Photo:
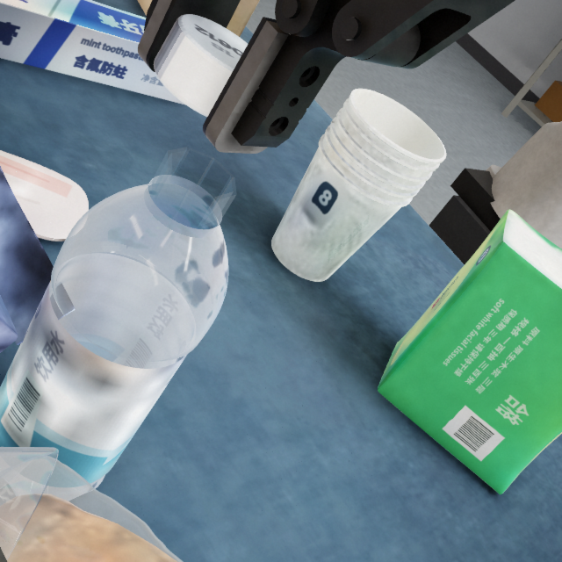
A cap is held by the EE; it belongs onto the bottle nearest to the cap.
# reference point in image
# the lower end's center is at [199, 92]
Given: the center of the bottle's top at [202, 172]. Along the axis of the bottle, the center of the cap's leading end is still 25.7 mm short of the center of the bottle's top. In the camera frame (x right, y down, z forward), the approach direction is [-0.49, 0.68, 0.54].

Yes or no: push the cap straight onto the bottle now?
No. Tilt the cap's rear end 3° to the left and 4° toward the viewer, pivoting on its lower end. Shift the cap 12 mm to the right and 6 mm away from the viewer. Then guide it straight on.
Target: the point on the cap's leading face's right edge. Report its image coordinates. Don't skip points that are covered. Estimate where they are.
[244, 121]
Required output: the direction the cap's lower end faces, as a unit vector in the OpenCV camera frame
[-0.54, 0.69, 0.47]
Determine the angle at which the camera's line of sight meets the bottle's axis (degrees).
61°
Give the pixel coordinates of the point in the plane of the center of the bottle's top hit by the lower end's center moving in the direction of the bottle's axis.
[162, 161]
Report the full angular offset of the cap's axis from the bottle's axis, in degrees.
5°
